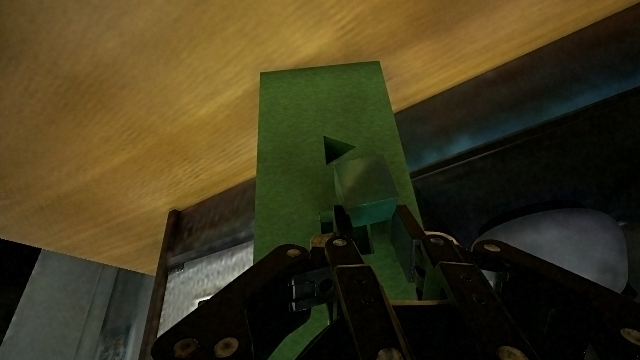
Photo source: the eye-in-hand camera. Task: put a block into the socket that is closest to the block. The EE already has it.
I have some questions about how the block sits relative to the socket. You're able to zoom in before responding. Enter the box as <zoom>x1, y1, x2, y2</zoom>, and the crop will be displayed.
<zoom>300, 130, 460, 290</zoom>
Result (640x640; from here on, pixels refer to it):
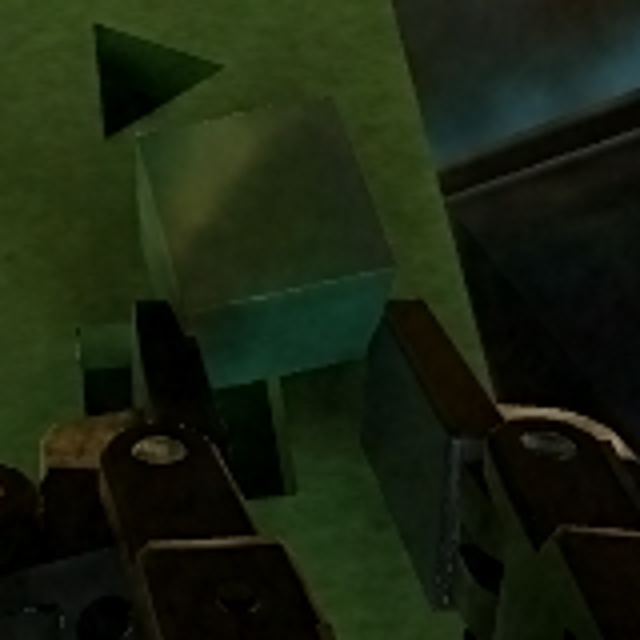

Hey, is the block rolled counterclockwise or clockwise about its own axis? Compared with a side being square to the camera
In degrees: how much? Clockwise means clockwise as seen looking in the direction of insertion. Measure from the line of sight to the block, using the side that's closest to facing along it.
23° counterclockwise

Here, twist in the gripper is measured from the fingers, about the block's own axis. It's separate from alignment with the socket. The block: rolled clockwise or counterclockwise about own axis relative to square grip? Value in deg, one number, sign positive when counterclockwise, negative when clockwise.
+11

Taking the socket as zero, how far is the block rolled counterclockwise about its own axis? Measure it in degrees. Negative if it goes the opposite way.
+8

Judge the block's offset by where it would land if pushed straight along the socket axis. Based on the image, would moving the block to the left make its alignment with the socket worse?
No

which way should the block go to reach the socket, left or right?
left

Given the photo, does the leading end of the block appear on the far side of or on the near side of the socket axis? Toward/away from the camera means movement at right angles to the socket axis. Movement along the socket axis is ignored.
far side

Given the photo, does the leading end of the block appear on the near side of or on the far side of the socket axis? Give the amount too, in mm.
13 mm to the far side
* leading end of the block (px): (250, 293)
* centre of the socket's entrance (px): (182, 407)
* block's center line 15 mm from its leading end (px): (257, 239)
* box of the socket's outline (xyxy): [75, 309, 298, 514]
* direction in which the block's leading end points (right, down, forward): [0.05, 0.51, 0.86]
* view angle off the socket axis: 23°
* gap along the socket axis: 11 mm
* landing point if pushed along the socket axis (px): (246, 328)
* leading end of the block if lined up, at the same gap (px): (182, 374)
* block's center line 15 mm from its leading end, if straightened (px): (255, 237)
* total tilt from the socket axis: 1°
